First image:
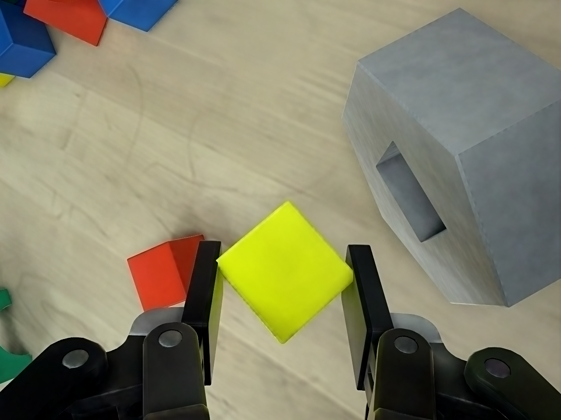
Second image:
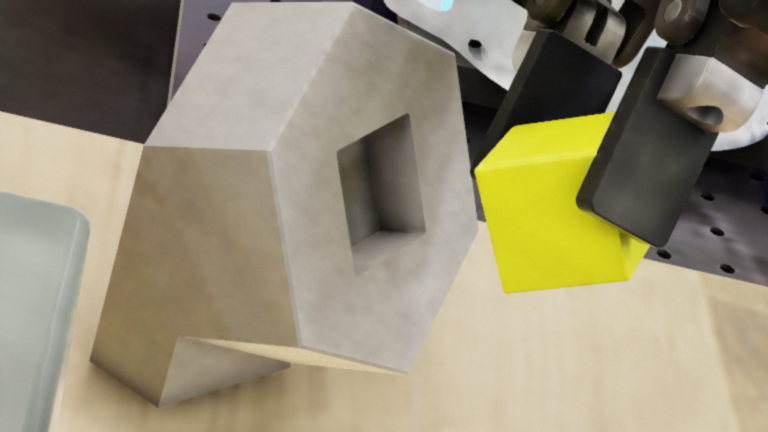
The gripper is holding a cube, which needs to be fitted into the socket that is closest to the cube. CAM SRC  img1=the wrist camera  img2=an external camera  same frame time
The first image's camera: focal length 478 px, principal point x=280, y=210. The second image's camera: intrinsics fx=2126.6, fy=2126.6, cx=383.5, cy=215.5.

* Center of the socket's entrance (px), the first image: x=407, y=195
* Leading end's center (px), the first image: x=317, y=245
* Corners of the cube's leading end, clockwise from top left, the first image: x=288, y=198, x=358, y=276, x=342, y=286, x=284, y=221
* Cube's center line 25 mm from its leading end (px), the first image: x=257, y=298
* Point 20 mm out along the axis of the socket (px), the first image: x=352, y=225
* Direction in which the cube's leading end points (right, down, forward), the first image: [0.75, -0.63, 0.19]
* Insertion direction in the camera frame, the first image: [0.88, -0.47, 0.06]
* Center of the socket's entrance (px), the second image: x=382, y=193
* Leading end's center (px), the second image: x=507, y=208
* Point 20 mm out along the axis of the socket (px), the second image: x=457, y=197
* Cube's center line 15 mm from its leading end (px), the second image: x=572, y=200
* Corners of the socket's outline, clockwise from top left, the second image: x=335, y=151, x=409, y=111, x=426, y=233, x=355, y=278
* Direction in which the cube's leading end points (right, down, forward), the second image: [-0.91, 0.11, 0.39]
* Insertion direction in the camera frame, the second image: [-0.83, -0.05, 0.55]
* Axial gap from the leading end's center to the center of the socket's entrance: 33 mm
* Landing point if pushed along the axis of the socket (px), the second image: x=384, y=202
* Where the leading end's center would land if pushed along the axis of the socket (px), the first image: x=406, y=197

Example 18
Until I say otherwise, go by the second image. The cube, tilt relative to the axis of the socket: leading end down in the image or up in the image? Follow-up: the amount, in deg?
Down, 10°

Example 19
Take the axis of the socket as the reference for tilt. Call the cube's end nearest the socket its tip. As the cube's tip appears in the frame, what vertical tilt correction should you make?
Tip tilted up

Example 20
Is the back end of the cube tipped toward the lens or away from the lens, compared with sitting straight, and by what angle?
Away from the lens, 10°

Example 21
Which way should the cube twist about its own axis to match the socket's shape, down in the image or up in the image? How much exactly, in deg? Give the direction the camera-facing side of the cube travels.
Up, 2°

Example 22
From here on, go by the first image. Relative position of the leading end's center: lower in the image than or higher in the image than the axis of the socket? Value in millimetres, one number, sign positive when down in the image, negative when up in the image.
0

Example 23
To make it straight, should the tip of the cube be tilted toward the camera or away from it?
The tip should be tilted 6° toward the camera.
